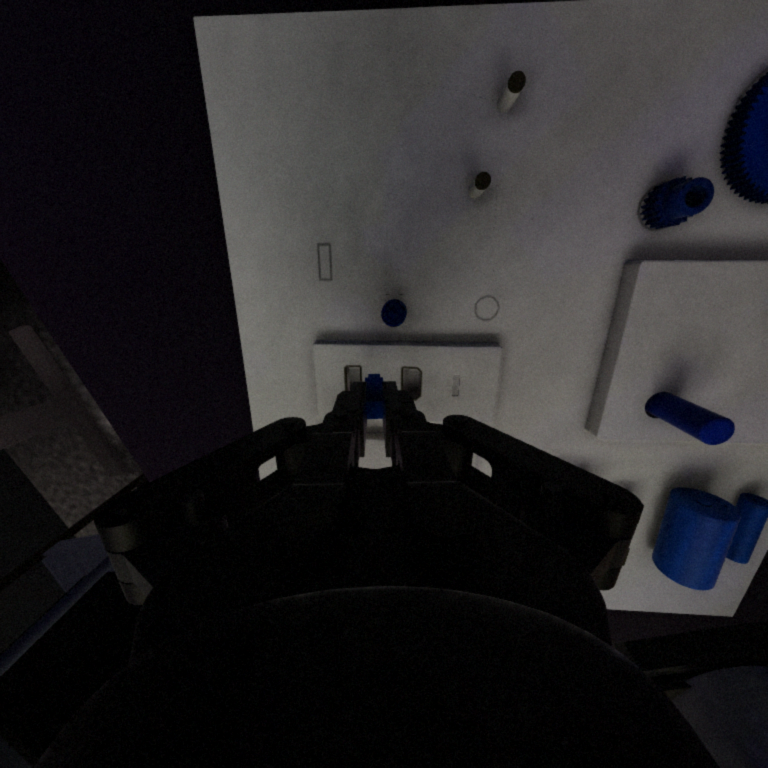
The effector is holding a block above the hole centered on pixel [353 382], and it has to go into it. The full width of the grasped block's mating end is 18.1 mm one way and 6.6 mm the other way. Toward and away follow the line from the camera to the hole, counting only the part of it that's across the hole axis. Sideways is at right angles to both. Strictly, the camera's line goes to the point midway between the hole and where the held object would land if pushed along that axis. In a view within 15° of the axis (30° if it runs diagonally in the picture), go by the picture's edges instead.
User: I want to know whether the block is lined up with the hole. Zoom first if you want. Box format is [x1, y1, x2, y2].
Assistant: [320, 330, 420, 430]
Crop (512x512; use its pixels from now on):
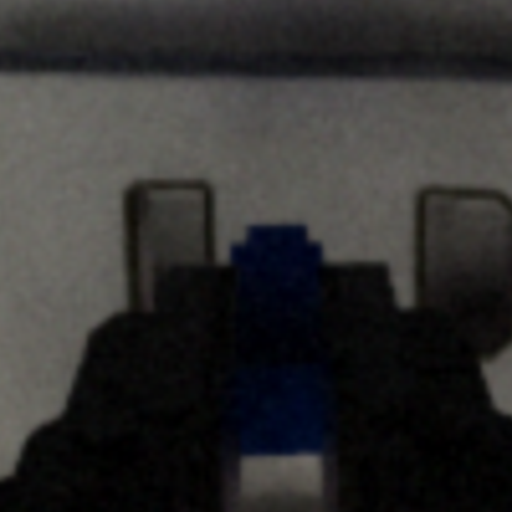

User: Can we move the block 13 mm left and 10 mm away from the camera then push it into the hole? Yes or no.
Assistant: No. Swing the block's back end 6.8° left and 2.2° towards the camera, pivoting on its leading end. Roll it 3.3° clockwise, as seen from its back end. Then make that move, and slide it straight in.

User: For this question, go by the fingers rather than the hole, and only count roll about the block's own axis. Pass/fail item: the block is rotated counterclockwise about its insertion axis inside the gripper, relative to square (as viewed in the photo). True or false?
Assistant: True

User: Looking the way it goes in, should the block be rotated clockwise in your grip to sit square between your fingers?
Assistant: Yes
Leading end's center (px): (282, 299)
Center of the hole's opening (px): (171, 267)
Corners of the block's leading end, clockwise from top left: (246, 225), (306, 221), (316, 370), (259, 374)
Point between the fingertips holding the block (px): (280, 381)
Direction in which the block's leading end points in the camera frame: [-0.04, -0.39, 0.92]
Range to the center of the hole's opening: 19.8 cm
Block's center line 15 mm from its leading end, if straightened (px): (269, 349)
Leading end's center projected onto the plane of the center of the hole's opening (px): (298, 235)
